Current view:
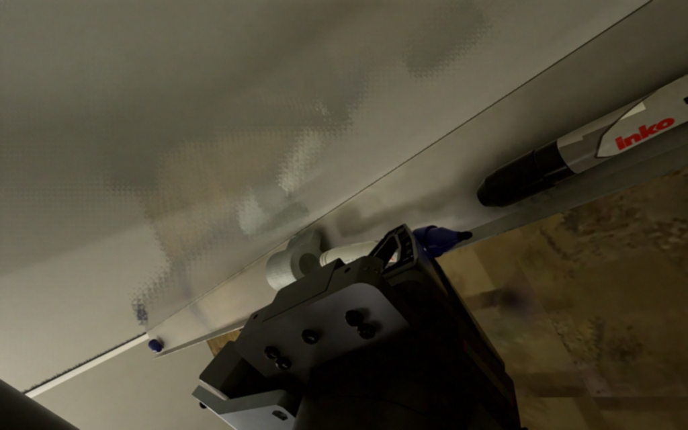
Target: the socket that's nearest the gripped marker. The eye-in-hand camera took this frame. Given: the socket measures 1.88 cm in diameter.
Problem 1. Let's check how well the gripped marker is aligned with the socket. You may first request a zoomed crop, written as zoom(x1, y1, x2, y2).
zoom(280, 210, 400, 330)
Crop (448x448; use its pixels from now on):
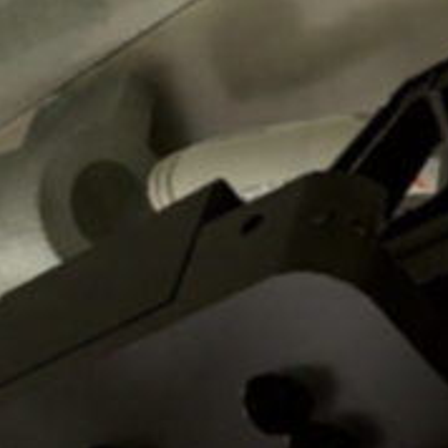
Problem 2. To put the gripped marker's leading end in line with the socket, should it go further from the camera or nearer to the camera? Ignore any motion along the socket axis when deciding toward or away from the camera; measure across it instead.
nearer
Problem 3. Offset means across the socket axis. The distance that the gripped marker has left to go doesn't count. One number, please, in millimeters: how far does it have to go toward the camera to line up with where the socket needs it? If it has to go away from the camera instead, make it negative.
+5 mm
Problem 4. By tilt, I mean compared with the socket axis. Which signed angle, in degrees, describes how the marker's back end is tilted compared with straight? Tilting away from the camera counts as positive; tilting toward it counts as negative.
-4°
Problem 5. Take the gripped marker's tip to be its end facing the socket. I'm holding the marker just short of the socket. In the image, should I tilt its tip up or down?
Down
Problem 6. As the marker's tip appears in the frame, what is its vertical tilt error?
Tip tilted up
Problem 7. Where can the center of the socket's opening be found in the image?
[108, 204]
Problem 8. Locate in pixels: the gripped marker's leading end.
[174, 189]
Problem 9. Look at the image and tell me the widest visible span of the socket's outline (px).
92
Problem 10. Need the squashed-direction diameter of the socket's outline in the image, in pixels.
74
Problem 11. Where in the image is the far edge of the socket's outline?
[144, 195]
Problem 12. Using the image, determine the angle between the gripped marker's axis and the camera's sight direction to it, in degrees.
34
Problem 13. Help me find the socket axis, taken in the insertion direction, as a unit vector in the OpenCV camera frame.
[-0.64, 0.24, 0.73]
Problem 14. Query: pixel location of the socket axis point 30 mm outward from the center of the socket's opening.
[197, 181]
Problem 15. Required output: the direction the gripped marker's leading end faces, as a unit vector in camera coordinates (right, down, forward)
[-0.59, 0.20, 0.78]
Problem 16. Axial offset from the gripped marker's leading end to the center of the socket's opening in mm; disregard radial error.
16 mm
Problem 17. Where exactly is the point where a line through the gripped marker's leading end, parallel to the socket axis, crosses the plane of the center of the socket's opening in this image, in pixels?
[127, 201]
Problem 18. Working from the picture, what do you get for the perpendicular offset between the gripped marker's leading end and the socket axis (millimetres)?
5
